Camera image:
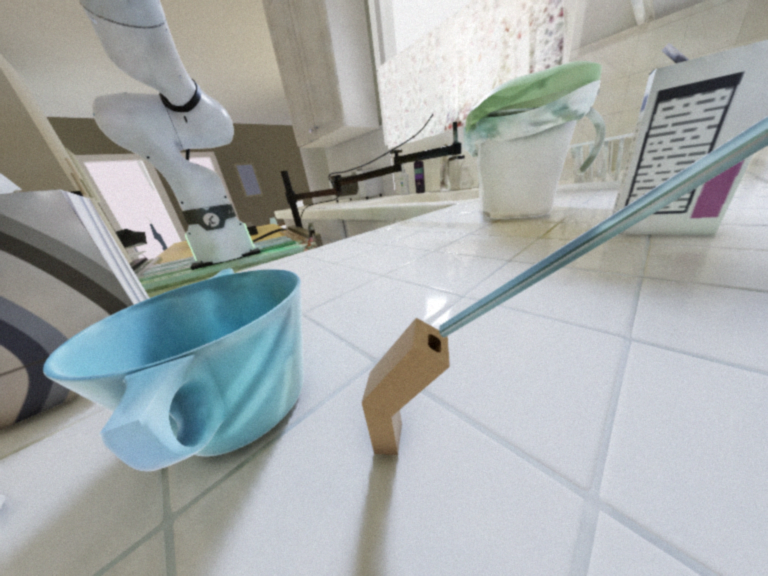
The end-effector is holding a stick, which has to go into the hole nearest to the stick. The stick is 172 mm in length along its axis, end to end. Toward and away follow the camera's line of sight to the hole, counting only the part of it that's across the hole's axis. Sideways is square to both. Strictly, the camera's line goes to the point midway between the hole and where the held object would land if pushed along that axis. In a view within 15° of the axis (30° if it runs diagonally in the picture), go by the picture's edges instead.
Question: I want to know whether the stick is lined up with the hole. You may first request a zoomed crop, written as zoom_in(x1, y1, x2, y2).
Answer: zoom_in(410, 230, 560, 380)
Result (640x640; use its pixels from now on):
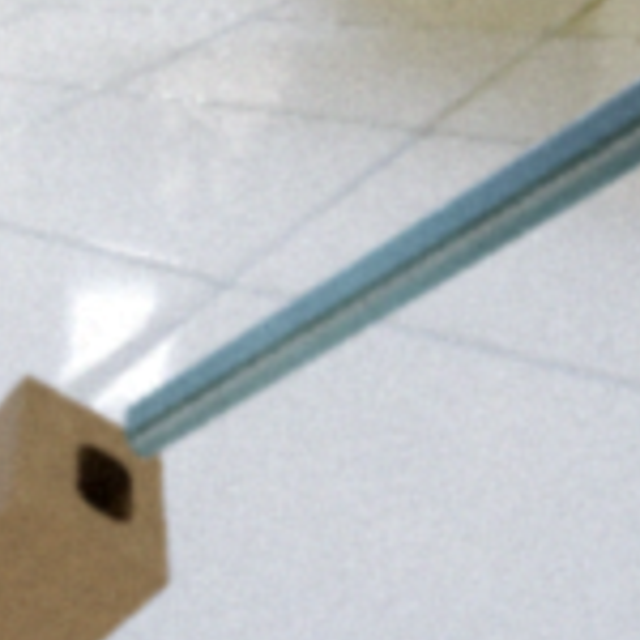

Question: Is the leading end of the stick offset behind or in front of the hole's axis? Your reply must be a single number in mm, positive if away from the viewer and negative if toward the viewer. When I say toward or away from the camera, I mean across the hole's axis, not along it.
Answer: -2.7

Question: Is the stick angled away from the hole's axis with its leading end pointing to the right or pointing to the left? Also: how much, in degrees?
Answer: Left, 12°
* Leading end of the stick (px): (137, 432)
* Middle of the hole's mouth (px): (105, 482)
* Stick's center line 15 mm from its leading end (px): (314, 323)
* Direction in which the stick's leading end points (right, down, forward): [-0.63, 0.57, 0.53]
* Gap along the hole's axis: 7.0 mm
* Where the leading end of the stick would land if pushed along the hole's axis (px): (82, 488)
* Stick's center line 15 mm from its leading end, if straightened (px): (277, 290)
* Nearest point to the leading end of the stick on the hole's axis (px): (160, 427)
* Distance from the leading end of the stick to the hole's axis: 2.9 mm
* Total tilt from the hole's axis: 12°
